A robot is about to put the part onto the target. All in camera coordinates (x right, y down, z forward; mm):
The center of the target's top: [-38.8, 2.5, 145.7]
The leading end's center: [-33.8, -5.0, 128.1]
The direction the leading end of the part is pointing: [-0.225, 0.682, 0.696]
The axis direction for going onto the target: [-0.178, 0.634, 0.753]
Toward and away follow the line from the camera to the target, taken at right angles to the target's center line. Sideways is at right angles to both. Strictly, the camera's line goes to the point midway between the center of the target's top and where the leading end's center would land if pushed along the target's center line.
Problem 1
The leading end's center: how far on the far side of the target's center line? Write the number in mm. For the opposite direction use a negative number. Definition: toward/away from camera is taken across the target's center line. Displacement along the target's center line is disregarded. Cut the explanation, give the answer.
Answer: -5.8
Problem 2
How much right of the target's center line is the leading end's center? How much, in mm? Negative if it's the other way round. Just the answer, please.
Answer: +0.5
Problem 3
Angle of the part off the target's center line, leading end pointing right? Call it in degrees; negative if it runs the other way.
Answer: -4
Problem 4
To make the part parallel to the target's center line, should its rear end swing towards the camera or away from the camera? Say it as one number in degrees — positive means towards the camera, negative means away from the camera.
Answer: +4
